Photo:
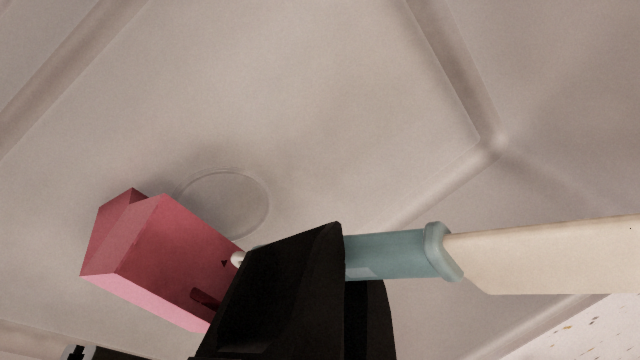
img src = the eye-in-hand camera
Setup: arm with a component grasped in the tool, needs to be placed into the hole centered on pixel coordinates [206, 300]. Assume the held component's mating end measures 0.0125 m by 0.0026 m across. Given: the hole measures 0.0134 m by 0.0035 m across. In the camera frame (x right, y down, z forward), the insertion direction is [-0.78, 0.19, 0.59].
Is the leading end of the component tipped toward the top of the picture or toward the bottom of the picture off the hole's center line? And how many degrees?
up, 0.7°
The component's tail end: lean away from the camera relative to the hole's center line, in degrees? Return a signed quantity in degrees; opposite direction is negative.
-0.6
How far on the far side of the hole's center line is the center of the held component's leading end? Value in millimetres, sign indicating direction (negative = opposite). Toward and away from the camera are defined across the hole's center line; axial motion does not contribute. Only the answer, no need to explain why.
8.3
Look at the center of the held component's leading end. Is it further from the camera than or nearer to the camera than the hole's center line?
further
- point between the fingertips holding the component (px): [323, 243]
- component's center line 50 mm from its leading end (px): [364, 255]
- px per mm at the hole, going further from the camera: 2.7
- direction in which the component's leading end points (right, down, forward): [-0.78, 0.18, 0.60]
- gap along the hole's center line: 4.2 mm
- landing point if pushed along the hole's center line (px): [229, 264]
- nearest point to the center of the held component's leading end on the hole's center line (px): [215, 300]
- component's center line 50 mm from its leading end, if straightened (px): [365, 253]
